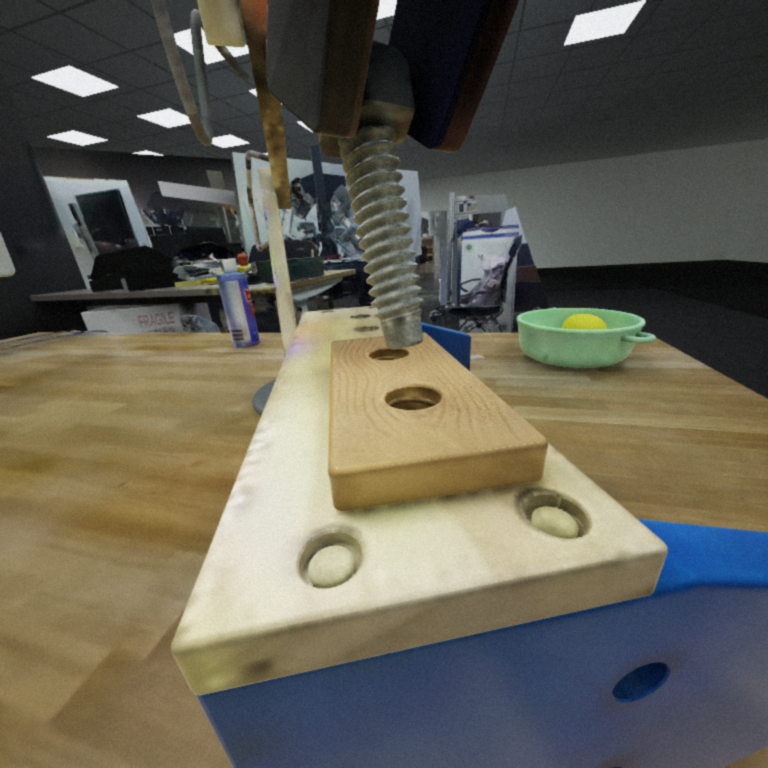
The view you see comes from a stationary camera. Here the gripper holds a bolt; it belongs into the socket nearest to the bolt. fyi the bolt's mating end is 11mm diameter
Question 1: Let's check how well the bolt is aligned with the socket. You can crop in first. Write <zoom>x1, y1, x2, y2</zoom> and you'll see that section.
<zoom>210, 60, 620, 470</zoom>
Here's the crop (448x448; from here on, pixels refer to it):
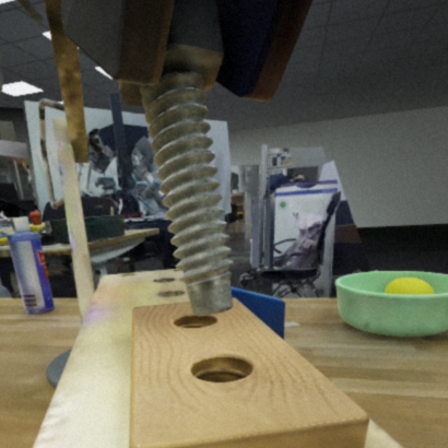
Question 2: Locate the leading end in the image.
(213, 312)
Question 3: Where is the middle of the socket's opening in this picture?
(221, 367)
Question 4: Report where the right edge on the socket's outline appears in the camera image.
(252, 366)
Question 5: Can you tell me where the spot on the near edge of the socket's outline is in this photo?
(222, 381)
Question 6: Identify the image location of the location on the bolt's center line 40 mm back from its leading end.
(172, 93)
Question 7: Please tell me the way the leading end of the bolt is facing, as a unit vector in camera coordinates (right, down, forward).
[0.20, 0.95, 0.23]
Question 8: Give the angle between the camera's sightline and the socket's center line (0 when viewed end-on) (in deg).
65.1°
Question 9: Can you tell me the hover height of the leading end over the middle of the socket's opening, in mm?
13.2 mm
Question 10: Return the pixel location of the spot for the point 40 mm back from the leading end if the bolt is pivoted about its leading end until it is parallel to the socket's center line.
(203, 73)
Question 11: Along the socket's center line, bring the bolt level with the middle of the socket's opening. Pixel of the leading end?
(215, 370)
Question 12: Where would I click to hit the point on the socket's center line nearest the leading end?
(219, 310)
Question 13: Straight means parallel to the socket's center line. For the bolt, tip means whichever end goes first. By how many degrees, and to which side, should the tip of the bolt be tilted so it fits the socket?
8.3° to the left
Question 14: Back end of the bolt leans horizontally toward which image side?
Left
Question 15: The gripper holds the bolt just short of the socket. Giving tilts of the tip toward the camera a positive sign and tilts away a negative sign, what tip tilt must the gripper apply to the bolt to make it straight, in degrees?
-8.4°
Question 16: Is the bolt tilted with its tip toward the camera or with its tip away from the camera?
It's tilted 8.4° with its tip toward the camera.
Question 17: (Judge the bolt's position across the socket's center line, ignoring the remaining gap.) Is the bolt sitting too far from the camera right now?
No
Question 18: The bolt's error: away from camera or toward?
Toward the camera.
